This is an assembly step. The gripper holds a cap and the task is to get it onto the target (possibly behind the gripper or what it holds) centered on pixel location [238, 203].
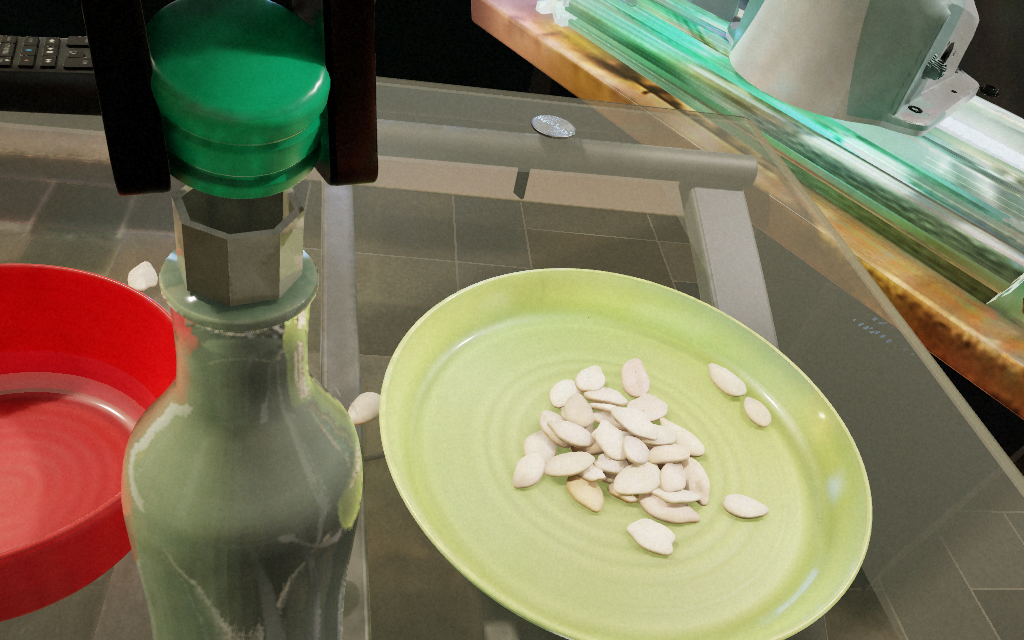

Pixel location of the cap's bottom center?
(236,133)
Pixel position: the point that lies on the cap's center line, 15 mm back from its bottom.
(238,59)
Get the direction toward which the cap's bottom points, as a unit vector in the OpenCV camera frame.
[-0.29, 0.50, 0.82]
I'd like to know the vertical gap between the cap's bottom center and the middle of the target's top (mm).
12.4 mm
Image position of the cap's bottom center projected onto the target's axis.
(236,133)
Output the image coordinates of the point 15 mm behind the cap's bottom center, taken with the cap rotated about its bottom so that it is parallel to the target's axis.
(233,37)
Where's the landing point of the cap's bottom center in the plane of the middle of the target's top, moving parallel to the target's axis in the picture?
(238,202)
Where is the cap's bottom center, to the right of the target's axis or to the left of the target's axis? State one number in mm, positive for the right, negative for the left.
0.0
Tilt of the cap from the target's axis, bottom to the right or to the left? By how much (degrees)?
left, 2°
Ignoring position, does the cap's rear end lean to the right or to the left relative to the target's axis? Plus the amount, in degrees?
right, 2°
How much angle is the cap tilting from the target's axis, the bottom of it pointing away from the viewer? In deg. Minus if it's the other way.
19
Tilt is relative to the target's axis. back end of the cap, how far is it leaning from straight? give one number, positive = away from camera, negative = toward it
-19°
